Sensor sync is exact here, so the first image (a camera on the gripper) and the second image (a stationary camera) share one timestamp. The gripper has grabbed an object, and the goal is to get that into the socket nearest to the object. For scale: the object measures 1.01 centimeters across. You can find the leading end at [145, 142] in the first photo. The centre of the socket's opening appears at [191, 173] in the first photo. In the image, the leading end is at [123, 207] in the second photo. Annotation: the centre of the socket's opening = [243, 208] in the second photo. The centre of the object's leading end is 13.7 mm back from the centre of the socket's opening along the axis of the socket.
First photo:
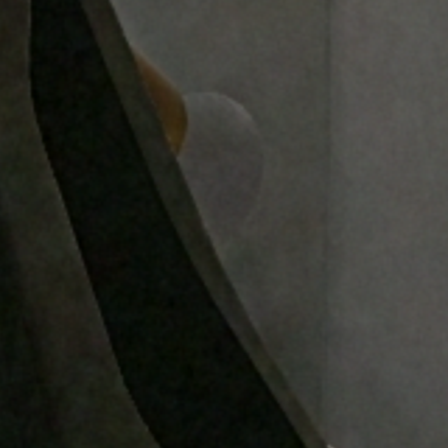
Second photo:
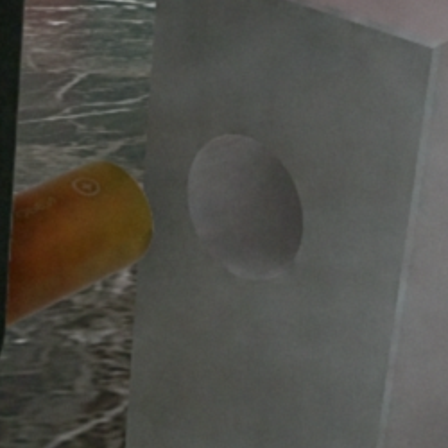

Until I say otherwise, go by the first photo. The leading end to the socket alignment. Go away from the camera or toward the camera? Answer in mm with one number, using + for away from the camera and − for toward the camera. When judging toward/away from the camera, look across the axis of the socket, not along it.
4.2
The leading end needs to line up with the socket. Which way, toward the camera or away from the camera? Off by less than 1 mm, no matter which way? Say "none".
Away
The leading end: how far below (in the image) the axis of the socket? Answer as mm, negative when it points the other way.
0.3
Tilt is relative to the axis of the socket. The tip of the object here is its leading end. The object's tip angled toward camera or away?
toward
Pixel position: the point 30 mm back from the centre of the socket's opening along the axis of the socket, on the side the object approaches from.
[17, 32]
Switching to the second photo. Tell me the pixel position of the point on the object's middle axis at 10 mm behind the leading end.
[45, 243]
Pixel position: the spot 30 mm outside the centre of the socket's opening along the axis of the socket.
[13, 301]
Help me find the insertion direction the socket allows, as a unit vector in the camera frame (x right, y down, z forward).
[0.62, -0.26, 0.74]
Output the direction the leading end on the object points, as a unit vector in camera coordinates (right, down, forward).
[0.61, -0.32, 0.72]
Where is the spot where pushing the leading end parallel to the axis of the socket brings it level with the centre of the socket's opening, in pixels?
[221, 170]
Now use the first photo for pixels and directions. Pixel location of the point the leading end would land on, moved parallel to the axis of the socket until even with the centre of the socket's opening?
[220, 202]
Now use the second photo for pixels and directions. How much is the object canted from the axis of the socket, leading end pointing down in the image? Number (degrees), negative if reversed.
-3
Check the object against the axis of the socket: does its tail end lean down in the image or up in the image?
Down
